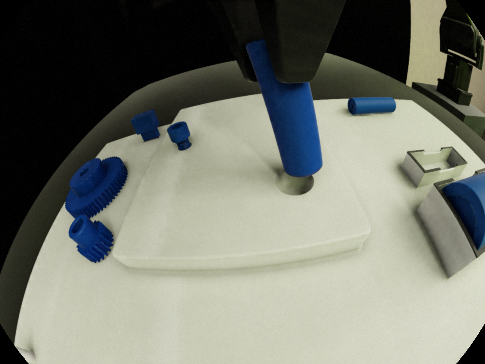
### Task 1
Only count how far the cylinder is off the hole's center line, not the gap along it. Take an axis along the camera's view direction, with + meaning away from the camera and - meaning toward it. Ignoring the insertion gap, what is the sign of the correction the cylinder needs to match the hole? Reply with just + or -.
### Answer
-
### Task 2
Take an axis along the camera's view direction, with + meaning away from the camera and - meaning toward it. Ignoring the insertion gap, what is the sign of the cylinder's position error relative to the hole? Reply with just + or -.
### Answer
+
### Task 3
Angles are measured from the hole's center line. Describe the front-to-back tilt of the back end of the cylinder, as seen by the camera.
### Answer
Leaning away from the camera
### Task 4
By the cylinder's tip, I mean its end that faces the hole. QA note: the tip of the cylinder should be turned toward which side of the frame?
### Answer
Left
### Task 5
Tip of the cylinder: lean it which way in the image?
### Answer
Left
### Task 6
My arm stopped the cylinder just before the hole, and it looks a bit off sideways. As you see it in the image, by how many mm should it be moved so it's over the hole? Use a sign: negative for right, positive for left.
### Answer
+3.5 mm
